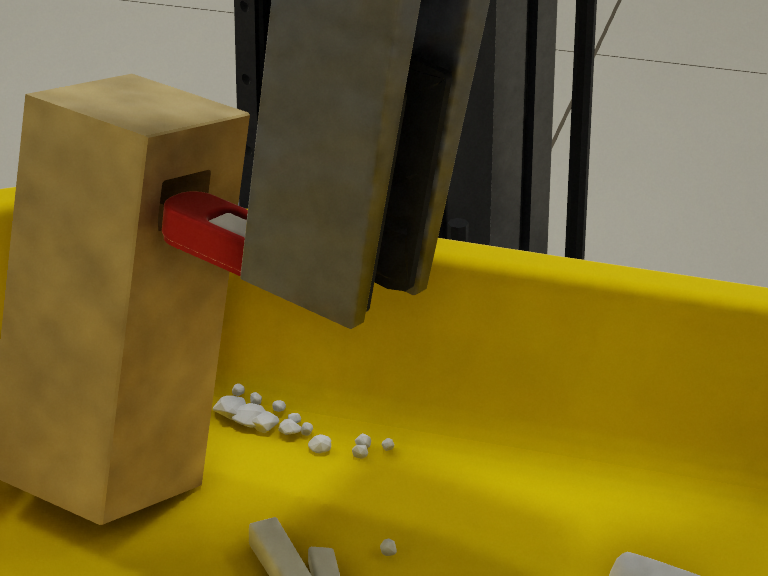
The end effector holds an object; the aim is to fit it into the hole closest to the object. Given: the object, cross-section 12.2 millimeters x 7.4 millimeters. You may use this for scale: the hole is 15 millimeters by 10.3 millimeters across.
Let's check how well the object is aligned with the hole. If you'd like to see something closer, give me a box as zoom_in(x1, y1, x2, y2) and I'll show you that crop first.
zoom_in(70, 90, 280, 300)
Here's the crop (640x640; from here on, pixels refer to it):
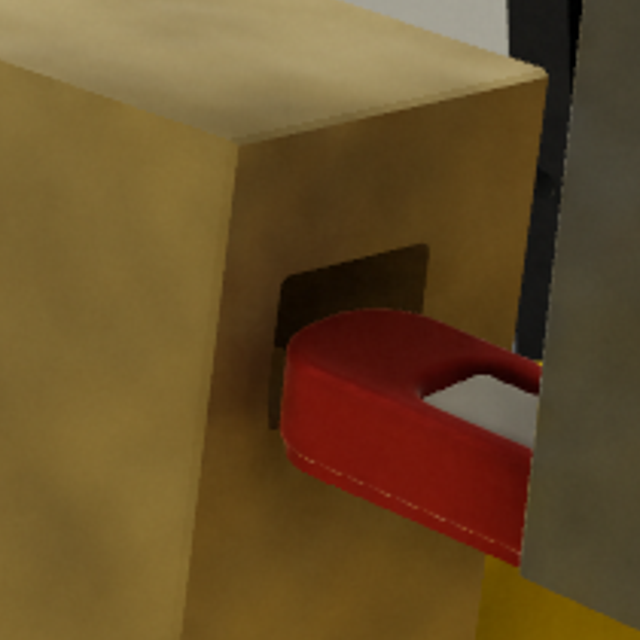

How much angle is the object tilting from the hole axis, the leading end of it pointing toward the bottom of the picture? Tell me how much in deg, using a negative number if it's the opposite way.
-3

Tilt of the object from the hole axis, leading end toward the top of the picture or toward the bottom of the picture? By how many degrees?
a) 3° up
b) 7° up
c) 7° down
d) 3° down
a

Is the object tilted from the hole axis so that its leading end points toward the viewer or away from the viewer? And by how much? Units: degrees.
2° toward

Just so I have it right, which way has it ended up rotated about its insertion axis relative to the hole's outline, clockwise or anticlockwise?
Anticlockwise

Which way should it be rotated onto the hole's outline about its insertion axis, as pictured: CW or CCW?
CW

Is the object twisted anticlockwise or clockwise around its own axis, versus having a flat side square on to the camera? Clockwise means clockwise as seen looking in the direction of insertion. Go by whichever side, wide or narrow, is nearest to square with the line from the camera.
anticlockwise

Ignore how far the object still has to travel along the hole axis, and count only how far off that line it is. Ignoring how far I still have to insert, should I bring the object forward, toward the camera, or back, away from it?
I should bring it back.

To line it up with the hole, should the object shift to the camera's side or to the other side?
the other side

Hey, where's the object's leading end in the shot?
[311, 370]

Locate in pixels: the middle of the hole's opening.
[348, 335]

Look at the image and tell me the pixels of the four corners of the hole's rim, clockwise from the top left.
[281, 277], [431, 240], [412, 392], [263, 432]

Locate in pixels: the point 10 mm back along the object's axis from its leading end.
[435, 424]

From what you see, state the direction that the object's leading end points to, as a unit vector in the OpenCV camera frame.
[-0.81, -0.35, 0.48]

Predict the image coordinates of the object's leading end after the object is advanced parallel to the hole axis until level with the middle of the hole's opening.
[282, 360]

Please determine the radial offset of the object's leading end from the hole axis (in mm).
6
